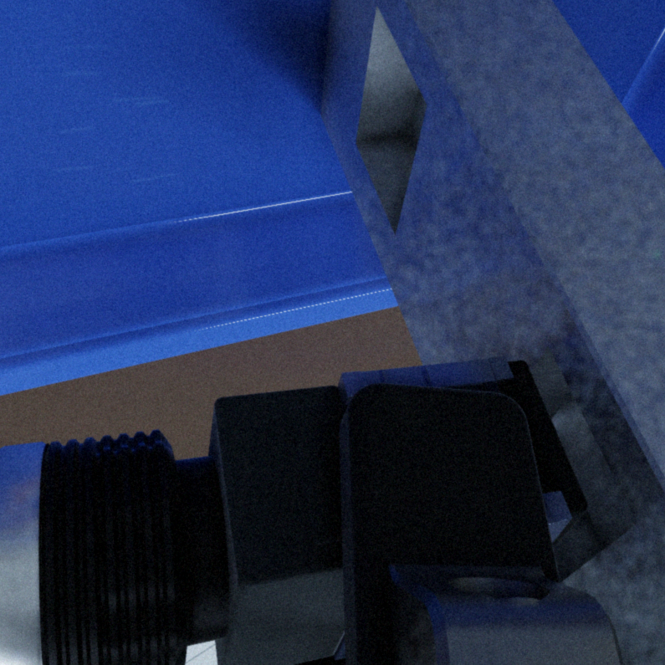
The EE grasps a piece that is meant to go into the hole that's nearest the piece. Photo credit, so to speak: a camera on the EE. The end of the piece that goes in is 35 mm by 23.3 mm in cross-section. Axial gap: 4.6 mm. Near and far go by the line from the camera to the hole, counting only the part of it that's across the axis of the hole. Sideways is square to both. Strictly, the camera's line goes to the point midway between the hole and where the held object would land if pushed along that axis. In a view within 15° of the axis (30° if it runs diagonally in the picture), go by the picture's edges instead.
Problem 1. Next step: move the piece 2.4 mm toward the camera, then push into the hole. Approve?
Not yet. Swing the piece's back end 8° down in the image and 5° away from the camera, pivoting on its leading end. Twist it 8° clockwise, as seen from its back end. Then make that move, and guide it straight in.

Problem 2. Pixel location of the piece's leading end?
(514, 492)

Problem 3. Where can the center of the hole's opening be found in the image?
(548, 477)

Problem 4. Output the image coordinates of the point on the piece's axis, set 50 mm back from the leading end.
(141, 555)

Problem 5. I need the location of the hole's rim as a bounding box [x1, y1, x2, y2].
[485, 345, 637, 592]

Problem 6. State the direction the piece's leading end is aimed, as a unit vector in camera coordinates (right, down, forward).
[0.93, -0.04, 0.36]

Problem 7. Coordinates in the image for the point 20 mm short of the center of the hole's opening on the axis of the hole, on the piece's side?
(417, 523)

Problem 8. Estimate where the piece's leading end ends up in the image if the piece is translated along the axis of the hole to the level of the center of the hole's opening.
(542, 482)

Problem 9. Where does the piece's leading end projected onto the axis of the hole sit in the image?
(519, 487)

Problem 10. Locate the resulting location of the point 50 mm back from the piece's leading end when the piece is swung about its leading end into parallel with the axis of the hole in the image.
(149, 620)
